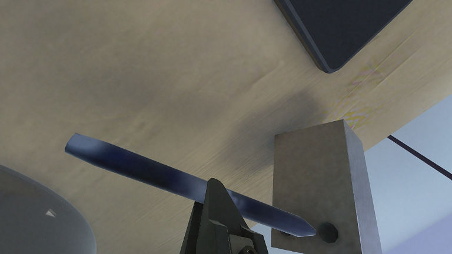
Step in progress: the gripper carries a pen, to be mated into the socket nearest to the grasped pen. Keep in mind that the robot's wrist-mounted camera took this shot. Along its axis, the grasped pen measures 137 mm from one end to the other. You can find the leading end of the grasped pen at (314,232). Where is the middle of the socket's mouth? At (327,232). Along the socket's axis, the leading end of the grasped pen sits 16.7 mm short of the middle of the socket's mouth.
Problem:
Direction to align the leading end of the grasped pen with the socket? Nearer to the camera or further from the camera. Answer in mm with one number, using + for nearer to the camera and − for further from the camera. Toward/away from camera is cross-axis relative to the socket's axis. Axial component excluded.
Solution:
1.7
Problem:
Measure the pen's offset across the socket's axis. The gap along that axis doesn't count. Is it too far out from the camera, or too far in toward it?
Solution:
Too far out from the camera, 1.7 mm.
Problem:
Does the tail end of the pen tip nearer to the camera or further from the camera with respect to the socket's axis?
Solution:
further
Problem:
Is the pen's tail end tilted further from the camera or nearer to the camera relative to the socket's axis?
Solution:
further
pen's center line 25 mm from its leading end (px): (282,220)
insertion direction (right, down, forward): [0.69, 0.41, 0.59]
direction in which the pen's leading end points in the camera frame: [0.86, 0.42, 0.28]
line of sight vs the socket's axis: 20 deg
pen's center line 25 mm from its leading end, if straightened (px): (294,227)
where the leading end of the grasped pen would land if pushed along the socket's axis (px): (325,234)
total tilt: 20 deg
